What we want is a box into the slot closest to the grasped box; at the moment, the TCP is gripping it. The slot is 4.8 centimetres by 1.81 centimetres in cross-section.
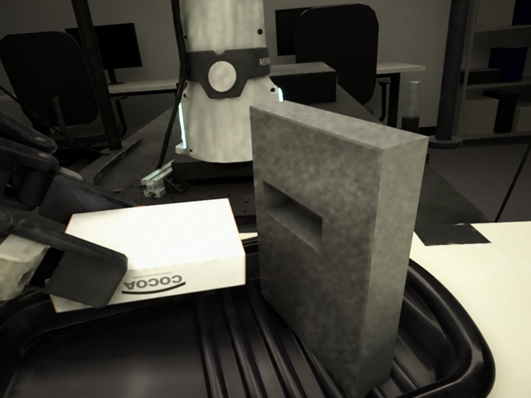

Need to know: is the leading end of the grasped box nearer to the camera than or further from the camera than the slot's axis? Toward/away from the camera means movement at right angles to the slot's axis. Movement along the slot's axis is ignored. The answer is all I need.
further
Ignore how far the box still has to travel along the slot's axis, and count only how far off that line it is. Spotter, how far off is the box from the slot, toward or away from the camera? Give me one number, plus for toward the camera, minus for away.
-11 mm
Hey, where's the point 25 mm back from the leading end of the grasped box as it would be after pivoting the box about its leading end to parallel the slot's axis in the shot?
(184, 254)
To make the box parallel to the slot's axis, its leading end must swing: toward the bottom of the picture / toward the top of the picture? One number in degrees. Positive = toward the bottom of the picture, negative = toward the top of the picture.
-12
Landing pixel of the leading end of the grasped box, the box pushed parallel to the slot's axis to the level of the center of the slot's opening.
(280, 222)
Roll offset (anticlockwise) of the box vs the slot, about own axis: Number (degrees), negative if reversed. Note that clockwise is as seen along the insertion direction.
-5
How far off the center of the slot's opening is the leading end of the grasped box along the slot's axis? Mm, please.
25 mm
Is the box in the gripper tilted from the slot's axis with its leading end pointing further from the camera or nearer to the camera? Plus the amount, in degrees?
12° nearer
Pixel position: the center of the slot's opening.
(289, 213)
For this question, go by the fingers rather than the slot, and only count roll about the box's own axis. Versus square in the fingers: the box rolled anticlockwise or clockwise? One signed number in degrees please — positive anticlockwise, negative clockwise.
-6
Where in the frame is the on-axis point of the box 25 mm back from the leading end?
(181, 244)
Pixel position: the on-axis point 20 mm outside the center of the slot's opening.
(252, 226)
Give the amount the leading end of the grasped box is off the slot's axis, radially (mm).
11
